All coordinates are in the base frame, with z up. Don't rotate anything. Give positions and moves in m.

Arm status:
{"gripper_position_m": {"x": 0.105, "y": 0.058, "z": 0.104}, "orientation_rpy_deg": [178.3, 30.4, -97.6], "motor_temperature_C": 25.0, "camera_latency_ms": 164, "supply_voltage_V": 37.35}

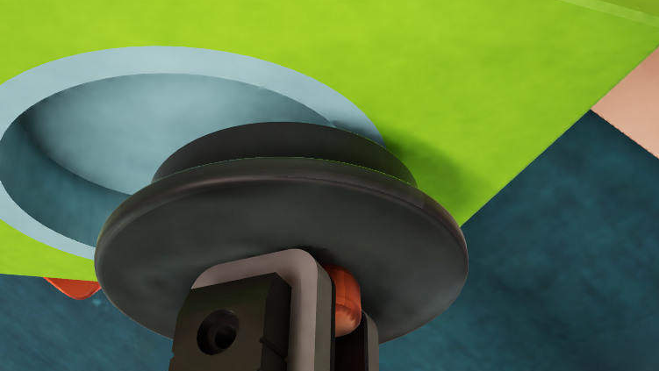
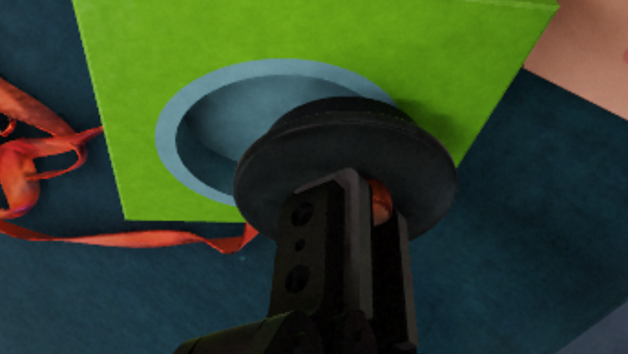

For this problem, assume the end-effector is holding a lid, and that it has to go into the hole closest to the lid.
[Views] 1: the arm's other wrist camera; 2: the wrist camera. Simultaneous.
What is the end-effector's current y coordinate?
0.058
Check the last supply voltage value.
37.35 V
